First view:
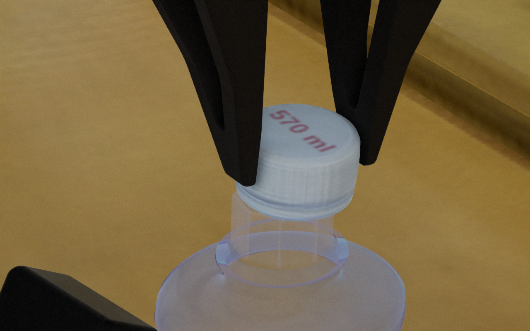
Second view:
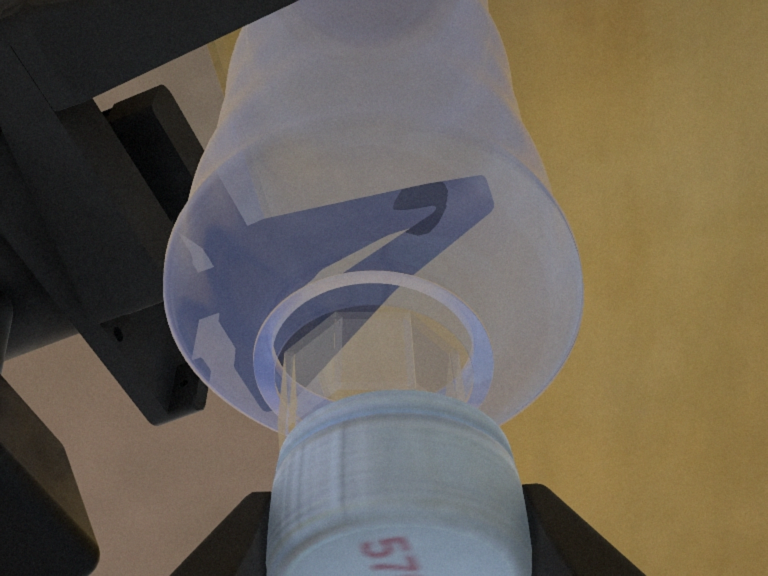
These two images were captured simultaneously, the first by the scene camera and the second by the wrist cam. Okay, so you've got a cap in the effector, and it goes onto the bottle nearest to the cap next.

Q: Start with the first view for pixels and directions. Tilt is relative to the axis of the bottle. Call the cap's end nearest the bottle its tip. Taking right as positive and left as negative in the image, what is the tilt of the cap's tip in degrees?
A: -2°
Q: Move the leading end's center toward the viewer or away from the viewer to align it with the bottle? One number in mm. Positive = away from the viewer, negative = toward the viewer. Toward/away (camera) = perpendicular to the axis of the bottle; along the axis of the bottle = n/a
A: -0.5
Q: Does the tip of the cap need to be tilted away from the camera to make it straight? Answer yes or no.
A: no
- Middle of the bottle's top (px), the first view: (283, 196)
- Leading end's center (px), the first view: (294, 189)
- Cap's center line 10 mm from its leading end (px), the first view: (297, 158)
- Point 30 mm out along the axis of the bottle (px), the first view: (286, 96)
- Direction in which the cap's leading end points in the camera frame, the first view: [-0.06, 0.85, 0.52]
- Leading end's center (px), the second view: (394, 464)
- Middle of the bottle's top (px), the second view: (373, 451)
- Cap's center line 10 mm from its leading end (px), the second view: (397, 528)
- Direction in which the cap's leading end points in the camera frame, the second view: [-0.02, -0.67, 0.74]
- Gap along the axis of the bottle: 1.9 mm
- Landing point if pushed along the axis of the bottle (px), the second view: (394, 454)
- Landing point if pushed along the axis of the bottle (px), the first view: (294, 196)
